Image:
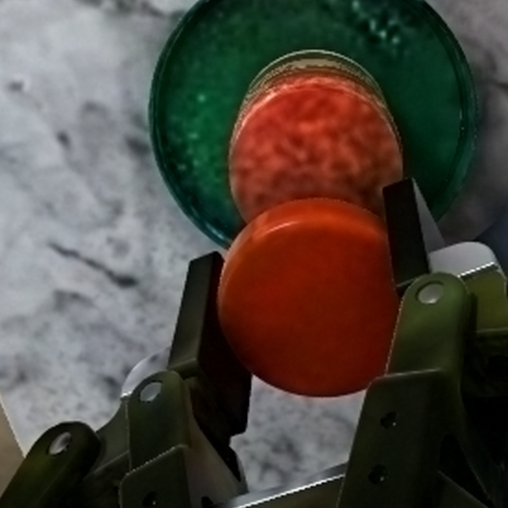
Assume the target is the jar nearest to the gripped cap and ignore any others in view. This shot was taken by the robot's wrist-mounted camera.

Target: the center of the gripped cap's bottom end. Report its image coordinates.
[319, 288]

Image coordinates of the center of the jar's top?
[316, 176]

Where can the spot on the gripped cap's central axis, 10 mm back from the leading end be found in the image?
[317, 313]

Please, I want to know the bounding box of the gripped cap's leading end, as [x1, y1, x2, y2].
[221, 197, 418, 372]

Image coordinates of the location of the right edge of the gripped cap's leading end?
[419, 295]

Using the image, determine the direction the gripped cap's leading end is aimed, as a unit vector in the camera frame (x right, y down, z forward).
[0.07, -0.33, 0.94]

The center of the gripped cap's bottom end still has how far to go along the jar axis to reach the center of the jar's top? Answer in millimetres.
13.1 mm

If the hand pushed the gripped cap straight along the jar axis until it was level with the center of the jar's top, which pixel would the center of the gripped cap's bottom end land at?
[320, 264]

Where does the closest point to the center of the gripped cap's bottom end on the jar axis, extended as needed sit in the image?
[314, 194]

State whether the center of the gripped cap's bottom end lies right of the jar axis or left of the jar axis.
Right

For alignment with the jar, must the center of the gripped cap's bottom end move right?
No

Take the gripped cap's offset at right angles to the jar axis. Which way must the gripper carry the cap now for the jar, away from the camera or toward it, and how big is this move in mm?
Toward the camera, 21.3 mm.

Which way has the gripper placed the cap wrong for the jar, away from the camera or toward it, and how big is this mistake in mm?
Away from the camera, 21.3 mm.

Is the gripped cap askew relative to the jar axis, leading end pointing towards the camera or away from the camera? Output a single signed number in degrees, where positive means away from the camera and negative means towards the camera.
-6.5

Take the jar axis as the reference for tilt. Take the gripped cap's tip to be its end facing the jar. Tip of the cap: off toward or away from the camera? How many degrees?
Toward, 6.5°
